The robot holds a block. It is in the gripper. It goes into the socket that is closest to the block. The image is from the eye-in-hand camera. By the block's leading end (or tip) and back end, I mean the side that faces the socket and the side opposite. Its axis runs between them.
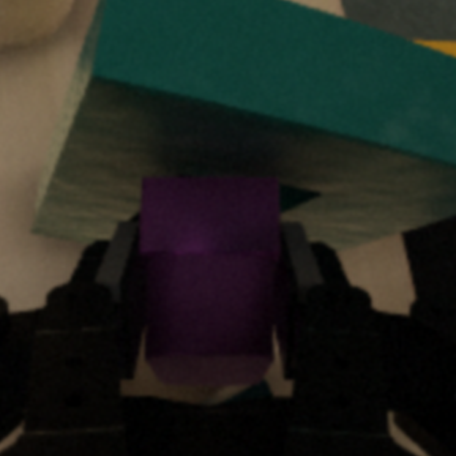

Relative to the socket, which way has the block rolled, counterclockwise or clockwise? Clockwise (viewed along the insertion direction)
Counterclockwise

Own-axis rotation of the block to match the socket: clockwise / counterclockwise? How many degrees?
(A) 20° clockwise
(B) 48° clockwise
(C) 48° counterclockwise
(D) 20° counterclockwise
A

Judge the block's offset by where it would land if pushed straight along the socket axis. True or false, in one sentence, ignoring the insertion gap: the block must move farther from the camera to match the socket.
True, it must move farther from the camera.

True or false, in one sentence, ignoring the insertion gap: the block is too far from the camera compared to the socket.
False, it is not too far from the camera.

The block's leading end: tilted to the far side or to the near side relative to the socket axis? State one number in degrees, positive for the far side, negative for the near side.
7

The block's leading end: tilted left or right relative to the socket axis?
Left

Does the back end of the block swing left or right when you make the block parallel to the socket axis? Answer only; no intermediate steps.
Left
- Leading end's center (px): (210, 225)
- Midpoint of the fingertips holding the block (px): (210, 269)
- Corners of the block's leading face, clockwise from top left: (141, 176), (279, 176), (259, 260), (161, 260)
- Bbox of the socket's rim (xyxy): [127, 165, 324, 238]
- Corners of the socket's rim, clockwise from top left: (127, 221), (189, 165), (324, 193), (228, 238)
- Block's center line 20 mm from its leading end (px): (210, 299)
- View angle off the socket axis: 75°
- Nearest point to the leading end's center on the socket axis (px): (209, 235)
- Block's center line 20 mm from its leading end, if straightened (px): (202, 300)
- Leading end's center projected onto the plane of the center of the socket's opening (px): (213, 197)
